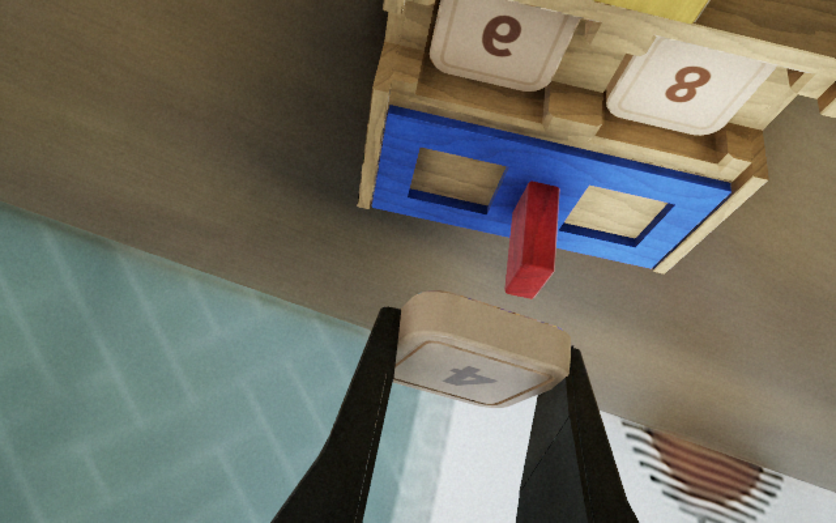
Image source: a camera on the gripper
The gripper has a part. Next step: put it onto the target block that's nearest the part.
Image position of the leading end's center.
(469,335)
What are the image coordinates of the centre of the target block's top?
(501,37)
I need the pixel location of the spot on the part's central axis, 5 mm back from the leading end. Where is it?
(465,362)
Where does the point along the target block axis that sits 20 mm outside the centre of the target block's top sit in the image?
(491,108)
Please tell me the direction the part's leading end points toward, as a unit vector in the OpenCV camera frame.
[0.16, -0.87, 0.47]
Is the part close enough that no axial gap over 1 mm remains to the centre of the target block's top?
no
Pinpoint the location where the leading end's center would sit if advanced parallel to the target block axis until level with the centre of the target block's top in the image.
(503,69)
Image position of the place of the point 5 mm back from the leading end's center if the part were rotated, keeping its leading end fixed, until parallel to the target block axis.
(465,362)
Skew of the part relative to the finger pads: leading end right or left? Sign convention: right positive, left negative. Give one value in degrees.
0.8
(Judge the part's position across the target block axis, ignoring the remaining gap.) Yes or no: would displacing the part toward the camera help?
Yes
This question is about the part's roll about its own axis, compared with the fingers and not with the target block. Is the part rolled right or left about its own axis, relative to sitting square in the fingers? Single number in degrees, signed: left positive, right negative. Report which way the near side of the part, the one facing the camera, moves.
-12.0
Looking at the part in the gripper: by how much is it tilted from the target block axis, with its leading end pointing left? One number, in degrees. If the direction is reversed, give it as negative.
-0.1
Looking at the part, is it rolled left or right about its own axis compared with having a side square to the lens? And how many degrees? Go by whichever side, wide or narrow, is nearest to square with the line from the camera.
right, 22.9 degrees
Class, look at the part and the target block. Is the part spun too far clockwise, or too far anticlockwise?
clockwise
